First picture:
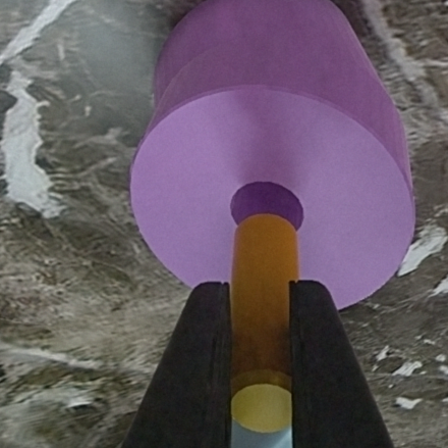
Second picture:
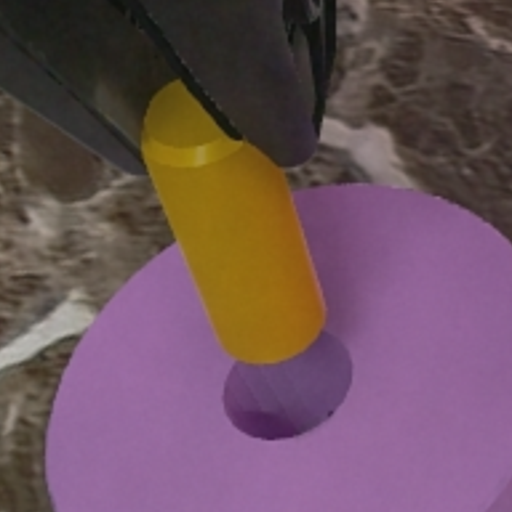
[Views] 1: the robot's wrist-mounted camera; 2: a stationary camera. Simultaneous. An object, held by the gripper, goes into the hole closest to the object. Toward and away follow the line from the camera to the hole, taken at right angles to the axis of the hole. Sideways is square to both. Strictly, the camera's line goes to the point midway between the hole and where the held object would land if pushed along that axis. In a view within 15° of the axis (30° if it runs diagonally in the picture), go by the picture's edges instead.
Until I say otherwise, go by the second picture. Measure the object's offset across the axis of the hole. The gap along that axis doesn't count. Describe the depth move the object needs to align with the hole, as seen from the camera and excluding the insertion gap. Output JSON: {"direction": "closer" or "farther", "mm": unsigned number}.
{"direction": "closer", "mm": 1}

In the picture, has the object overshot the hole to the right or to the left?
It has overshot to the right.

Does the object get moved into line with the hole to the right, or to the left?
left

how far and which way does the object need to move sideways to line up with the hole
2 mm left

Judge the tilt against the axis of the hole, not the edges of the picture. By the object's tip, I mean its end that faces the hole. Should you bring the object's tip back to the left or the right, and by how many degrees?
The right, 6°

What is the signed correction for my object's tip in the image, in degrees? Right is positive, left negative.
6°

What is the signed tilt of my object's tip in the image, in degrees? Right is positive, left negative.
-6°

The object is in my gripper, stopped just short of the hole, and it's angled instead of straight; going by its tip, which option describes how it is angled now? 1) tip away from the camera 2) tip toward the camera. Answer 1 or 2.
1

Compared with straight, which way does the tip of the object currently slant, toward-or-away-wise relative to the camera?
Away from the camera
